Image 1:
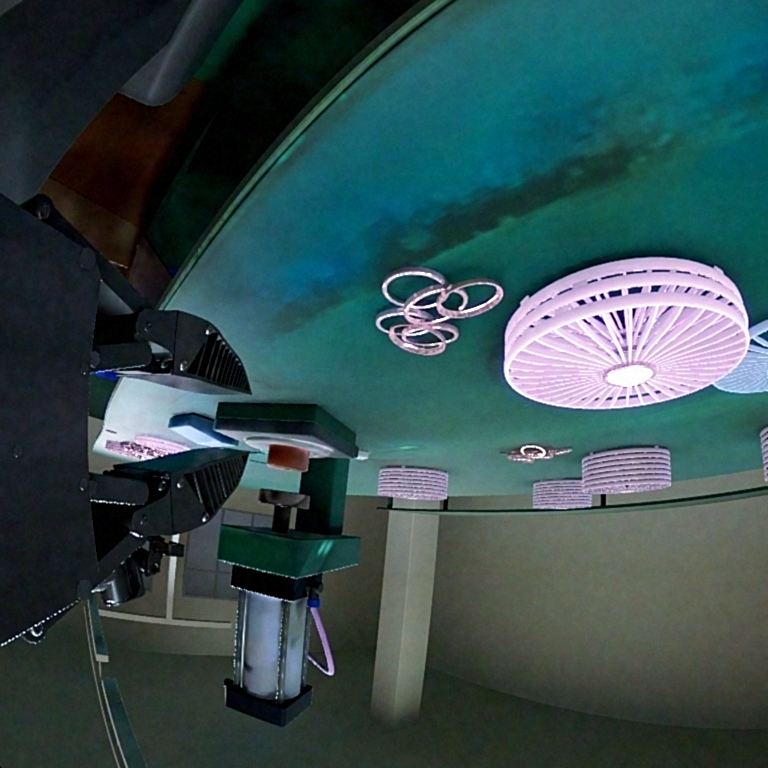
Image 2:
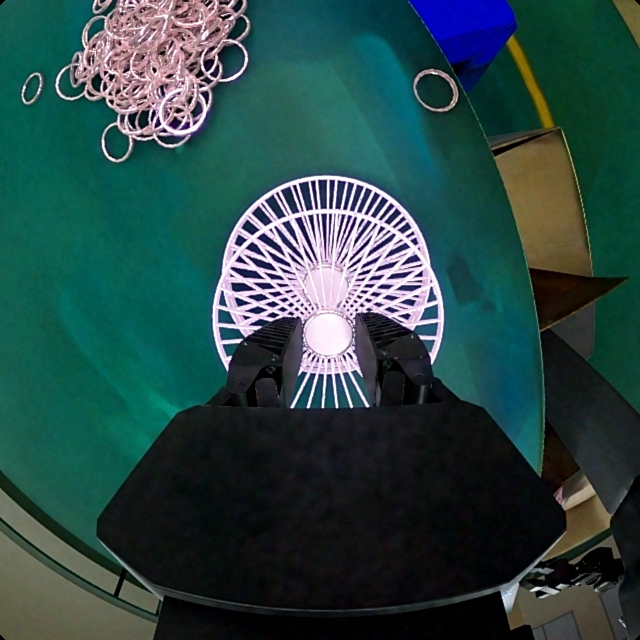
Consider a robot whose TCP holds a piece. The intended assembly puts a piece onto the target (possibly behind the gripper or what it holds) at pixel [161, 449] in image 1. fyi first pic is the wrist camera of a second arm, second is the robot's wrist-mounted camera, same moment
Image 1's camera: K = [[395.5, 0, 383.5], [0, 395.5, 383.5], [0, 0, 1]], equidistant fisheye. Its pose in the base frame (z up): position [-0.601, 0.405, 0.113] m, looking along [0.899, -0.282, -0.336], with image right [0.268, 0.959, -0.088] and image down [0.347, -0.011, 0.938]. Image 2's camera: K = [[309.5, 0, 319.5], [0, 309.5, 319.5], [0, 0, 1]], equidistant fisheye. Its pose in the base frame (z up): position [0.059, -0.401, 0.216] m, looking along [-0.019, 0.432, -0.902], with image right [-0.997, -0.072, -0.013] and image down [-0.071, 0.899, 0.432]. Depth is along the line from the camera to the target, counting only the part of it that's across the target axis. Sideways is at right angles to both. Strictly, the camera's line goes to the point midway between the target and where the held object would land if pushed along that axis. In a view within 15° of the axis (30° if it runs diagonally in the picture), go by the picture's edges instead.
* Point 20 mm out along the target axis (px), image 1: [159, 458]
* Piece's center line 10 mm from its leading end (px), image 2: [328, 334]
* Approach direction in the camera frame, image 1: [0.09, -0.94, 0.34]
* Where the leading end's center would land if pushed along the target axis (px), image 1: [165, 450]
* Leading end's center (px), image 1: [164, 458]

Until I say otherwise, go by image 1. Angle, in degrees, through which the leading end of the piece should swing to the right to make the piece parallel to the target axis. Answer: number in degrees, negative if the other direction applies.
-3

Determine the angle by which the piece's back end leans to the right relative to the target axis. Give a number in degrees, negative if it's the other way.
-3
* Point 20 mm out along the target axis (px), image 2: [327, 299]

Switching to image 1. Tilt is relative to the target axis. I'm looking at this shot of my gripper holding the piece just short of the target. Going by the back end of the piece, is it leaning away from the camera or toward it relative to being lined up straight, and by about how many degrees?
Away from the camera, 4°
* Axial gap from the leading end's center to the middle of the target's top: 19 mm
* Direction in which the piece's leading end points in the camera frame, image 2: [0.02, -0.35, 0.94]
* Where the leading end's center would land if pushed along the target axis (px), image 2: [328, 314]
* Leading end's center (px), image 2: [328, 327]

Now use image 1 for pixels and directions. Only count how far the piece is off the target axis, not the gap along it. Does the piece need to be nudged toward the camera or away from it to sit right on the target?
Away from it

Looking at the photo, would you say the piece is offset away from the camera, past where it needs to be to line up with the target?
No
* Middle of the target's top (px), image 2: [326, 287]

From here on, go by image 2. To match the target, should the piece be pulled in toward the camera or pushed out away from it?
Pulled in

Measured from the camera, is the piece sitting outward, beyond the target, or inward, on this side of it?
Outward
